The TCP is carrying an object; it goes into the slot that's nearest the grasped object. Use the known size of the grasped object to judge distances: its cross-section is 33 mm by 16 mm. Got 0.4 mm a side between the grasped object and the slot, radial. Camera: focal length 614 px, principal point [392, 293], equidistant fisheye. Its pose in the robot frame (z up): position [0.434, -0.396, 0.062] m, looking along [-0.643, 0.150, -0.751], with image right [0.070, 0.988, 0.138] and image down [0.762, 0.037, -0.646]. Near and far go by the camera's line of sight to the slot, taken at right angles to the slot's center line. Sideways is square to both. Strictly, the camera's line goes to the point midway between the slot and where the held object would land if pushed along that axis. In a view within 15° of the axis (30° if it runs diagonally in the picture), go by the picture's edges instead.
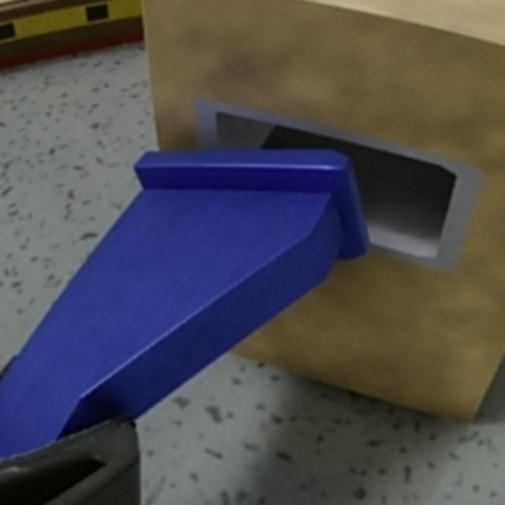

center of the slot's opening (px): [327, 186]
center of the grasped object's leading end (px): [254, 194]
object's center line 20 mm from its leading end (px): [189, 296]
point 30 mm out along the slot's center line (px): [239, 354]
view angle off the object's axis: 48°
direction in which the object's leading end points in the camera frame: [0.26, -0.72, 0.64]
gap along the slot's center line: 2.3 mm
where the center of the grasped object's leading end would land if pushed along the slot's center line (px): [261, 184]
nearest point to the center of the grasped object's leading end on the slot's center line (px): [322, 196]
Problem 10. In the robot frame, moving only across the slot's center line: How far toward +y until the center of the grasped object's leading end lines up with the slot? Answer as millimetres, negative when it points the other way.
9.5
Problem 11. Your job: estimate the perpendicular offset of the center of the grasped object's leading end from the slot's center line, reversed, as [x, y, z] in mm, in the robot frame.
[3.2, 9.5, 2.8]
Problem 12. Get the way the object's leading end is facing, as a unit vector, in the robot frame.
[-0.94, 0.33, 0.02]
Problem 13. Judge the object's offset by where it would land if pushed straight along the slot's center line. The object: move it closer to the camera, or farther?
Closer
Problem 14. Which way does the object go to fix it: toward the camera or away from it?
Toward the camera, 6.4 mm.
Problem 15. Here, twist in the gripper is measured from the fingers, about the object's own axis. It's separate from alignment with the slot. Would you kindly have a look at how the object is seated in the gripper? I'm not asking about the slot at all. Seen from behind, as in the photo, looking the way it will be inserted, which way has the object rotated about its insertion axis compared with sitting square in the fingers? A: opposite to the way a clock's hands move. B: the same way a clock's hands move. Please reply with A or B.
A
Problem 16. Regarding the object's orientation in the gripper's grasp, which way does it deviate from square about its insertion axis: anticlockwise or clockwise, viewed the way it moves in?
Anticlockwise
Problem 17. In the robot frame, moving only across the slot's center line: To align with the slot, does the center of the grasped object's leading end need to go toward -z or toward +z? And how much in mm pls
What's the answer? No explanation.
2.8 mm +z
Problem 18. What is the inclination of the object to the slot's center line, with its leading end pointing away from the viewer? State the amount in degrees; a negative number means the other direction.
-1
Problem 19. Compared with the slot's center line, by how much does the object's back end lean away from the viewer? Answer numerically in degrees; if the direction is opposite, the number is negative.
1
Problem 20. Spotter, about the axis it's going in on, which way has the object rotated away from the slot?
Counterclockwise
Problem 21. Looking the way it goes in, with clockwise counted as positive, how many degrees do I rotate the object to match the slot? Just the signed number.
+16
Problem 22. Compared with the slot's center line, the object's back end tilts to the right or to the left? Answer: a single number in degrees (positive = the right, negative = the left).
0
